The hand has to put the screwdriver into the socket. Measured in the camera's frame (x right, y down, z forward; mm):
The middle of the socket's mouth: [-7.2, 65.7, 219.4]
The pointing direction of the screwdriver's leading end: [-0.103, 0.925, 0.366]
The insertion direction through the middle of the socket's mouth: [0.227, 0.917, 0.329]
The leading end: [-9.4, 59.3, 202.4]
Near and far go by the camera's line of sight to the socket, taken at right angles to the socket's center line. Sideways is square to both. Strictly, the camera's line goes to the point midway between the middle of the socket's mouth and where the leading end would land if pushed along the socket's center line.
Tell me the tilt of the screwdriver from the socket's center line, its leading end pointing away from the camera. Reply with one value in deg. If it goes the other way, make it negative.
6
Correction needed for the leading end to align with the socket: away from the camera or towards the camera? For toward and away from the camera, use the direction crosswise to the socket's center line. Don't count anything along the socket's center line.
Away
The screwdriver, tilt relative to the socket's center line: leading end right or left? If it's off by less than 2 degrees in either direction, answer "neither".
Left
